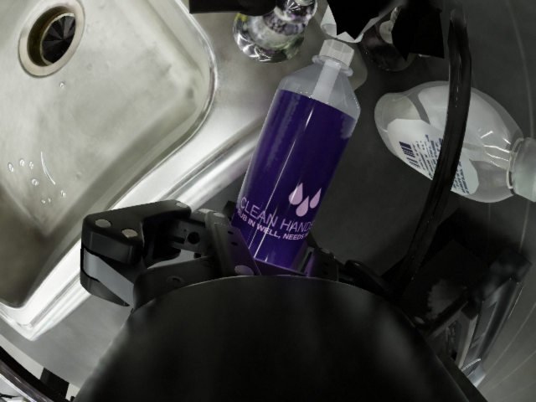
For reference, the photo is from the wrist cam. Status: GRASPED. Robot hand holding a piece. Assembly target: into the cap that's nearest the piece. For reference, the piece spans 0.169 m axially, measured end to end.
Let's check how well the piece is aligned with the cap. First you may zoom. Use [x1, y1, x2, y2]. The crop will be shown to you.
[250, 10, 400, 160]
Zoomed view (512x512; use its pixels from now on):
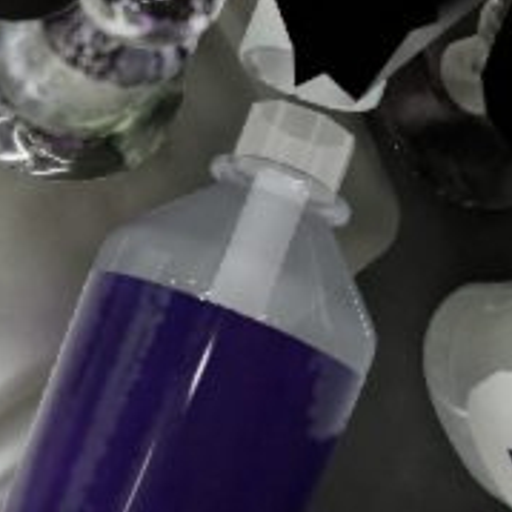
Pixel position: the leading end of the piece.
x=304, y=126
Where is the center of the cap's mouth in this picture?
x=307, y=78
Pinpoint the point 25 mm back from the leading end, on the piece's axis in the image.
x=254, y=256
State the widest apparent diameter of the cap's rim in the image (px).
120
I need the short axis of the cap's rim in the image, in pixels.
39
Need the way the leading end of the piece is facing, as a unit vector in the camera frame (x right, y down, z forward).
[0.35, -0.88, -0.32]
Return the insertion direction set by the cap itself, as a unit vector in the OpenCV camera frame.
[0.34, -0.87, -0.35]
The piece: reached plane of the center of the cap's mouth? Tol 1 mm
no
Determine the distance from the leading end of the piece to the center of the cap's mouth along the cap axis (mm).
9.5
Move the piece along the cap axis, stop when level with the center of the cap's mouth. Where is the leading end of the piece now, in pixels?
x=322, y=79
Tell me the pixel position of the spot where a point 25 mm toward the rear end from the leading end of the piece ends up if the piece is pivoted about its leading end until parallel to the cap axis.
x=254, y=257
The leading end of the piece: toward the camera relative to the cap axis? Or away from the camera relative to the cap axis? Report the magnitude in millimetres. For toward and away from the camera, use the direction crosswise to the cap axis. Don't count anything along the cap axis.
1.9 mm toward
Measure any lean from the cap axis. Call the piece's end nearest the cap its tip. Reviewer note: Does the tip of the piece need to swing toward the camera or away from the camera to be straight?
The tip needs to swing 2.2° toward the camera.
